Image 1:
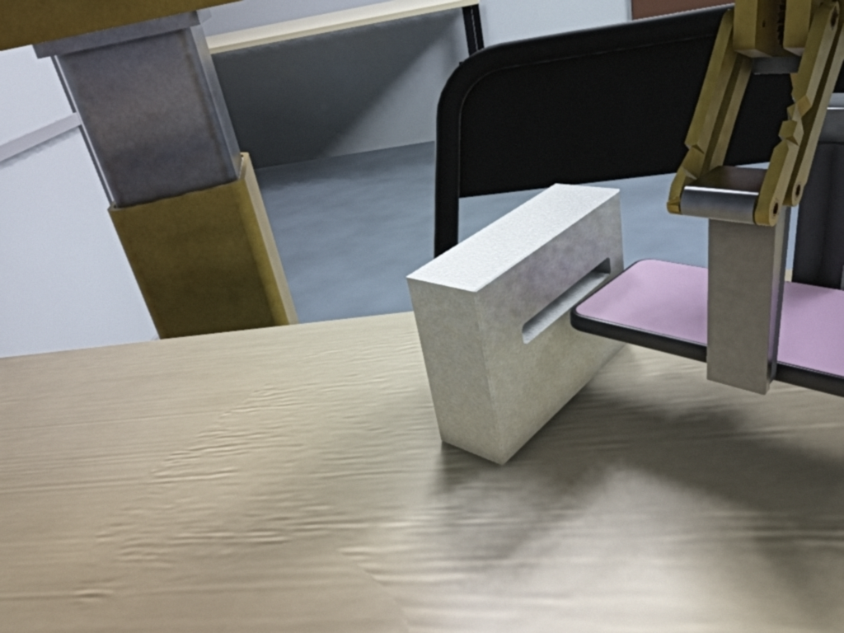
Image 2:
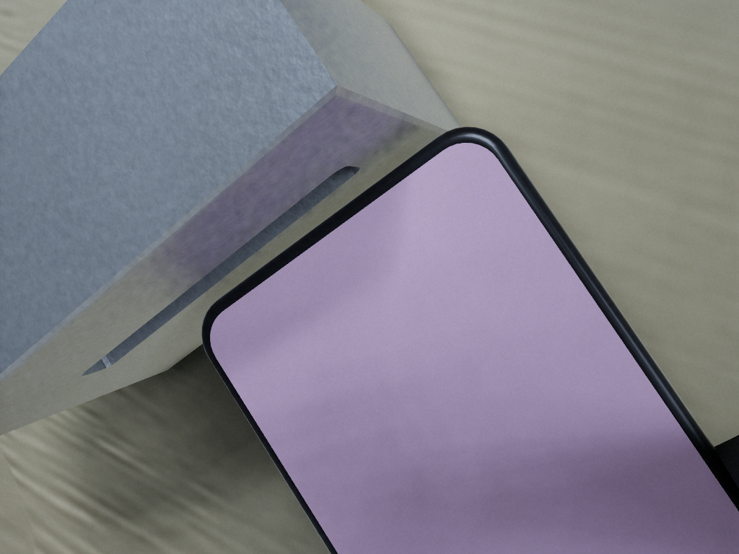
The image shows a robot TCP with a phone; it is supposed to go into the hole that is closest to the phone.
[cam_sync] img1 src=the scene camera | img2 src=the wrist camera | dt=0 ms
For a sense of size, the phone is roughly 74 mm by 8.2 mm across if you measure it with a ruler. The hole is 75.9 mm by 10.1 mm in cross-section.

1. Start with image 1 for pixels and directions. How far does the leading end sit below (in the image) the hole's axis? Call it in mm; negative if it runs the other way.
-6.9

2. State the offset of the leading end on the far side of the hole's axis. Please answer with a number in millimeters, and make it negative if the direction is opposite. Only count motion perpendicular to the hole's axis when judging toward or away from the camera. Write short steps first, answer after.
Image 1: leading end at [604, 290], hole at [569, 298]
Image 2: leading end at [325, 222], hole at [211, 279]
Let g be the gap along the axis, d the offset away from image 1's camera, and s the offset downward in image 1
s ≈ -6.9 mm
In image 1 it looks 15.3 mm out along the axis: 0.87 g + 0.5 d + 0.01 s = 15.3
In image 2 it looks 24.7 mm across the axis (right is positive): 1.0 d = 24.7
Solving: g = 3.5 mm, d = 24.7 mm
Answer: 24.7

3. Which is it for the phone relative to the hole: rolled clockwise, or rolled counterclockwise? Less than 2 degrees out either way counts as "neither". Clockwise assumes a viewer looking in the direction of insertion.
Clockwise

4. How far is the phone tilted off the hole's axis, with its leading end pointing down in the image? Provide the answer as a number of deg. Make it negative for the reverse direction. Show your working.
Leading end at [604, 290]
50 mm back along its center line: [705, 310]
If it were straight, that would be at [705, 308]
The difference has a component of 1.8 px down in the image
At about 2.27 px/mm, that's 1.8 / 2.27 = 0.8 mm
Its back end leans asin(0.8 / 50) = 1° that way, so its leading end points up in the image
Answer: -1
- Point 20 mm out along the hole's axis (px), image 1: [608, 305]
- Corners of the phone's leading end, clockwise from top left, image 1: [566, 309], [636, 258], [636, 272], [567, 324]
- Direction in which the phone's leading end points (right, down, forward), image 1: [-0.73, -0.21, 0.66]
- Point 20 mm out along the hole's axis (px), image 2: [263, 363]
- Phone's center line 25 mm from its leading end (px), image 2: [394, 328]
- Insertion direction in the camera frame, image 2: [-0.55, -0.83, 0.10]
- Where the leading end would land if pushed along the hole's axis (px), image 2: [315, 208]
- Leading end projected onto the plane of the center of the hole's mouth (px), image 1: [597, 288]

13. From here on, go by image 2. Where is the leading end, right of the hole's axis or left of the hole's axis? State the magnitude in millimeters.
25.2 mm right

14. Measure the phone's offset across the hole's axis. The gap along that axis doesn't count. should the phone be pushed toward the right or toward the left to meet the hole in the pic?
toward the left
